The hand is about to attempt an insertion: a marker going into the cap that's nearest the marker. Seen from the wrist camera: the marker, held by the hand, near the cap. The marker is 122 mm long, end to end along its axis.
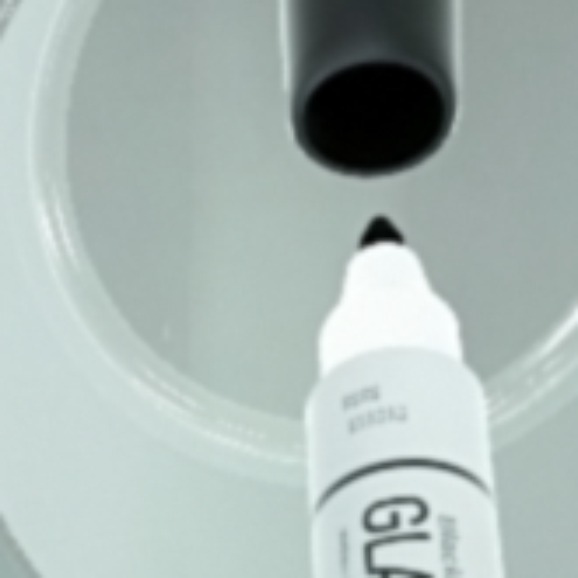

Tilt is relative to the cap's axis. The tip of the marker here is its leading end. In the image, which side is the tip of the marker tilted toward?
Left

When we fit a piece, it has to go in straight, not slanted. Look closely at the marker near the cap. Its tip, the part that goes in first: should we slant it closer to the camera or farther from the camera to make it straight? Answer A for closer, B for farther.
A

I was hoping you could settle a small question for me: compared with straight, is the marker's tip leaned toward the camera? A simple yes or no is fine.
No

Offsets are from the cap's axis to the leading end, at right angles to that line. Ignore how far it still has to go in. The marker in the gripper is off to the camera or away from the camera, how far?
Away from the camera, 4.1 mm.

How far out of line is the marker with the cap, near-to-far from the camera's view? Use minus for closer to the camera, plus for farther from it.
+4.1 mm
